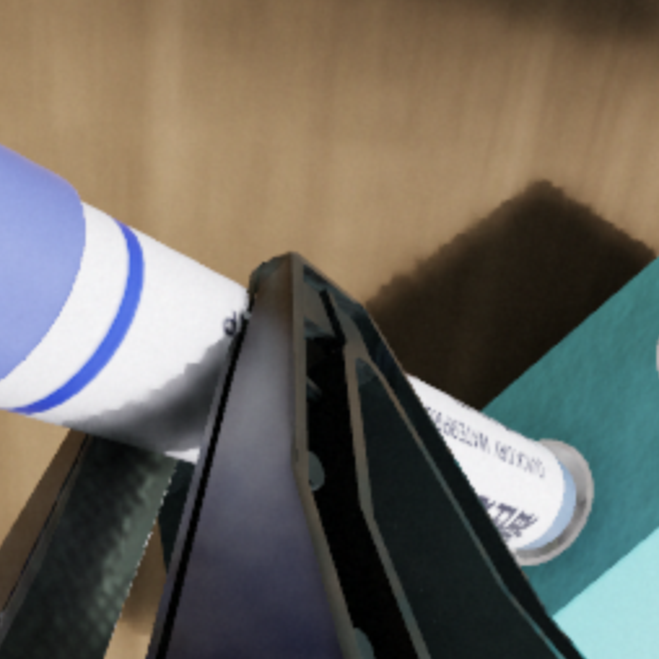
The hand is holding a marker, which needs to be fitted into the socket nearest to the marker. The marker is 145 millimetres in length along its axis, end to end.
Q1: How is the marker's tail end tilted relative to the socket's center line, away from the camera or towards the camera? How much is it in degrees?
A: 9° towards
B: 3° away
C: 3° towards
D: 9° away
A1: A

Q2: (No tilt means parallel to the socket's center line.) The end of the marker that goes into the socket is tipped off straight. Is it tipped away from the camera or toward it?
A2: away

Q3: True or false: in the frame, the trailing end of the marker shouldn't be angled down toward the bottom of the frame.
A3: True

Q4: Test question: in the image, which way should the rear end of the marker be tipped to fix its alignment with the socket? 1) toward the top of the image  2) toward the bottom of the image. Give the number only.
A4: 1

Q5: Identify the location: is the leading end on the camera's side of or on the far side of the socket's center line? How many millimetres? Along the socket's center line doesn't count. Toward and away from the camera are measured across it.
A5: 2.1 mm to the camera's side

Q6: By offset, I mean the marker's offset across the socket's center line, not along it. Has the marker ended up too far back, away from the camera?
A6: No
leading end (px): (533, 501)
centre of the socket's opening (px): (534, 500)
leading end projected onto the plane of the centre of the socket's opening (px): (544, 507)
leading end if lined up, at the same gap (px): (523, 494)
